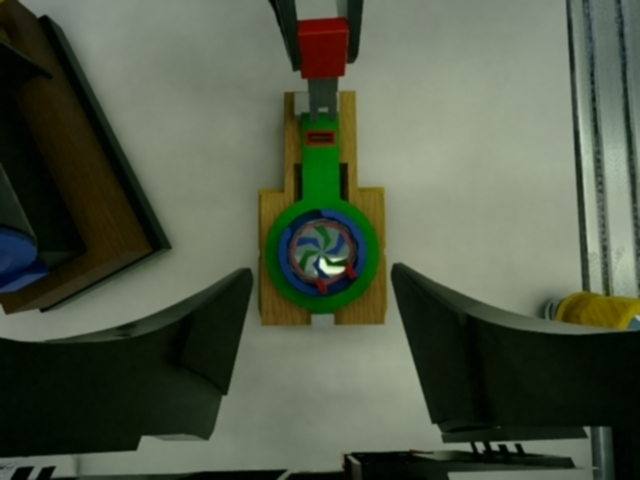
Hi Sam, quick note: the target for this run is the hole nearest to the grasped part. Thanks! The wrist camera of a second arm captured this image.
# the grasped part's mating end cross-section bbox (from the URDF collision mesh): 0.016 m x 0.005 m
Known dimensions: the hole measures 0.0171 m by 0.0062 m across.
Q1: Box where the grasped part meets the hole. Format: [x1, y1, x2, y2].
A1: [230, 20, 430, 220]
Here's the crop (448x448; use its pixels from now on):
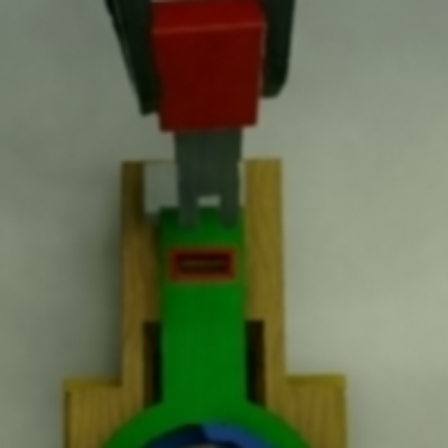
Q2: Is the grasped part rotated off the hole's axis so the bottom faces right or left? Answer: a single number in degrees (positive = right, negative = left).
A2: +1
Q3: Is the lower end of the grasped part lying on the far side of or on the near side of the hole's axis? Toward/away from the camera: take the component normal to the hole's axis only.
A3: Near side
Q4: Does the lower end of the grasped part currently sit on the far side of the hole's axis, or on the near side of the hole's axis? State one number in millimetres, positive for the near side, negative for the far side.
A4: +5
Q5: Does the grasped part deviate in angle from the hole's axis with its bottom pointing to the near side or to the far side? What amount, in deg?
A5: 17° to the near side
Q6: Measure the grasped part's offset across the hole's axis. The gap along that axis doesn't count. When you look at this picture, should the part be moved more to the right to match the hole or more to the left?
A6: left
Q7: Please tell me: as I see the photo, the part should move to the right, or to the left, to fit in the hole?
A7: To the left
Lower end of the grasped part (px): (209, 227)
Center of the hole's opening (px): (202, 264)
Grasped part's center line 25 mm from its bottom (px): (207, 143)
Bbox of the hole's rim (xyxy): [176, 254, 228, 274]
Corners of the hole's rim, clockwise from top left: (176, 255), (228, 254), (228, 273), (176, 274)
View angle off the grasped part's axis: 46°
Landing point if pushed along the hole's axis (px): (208, 277)
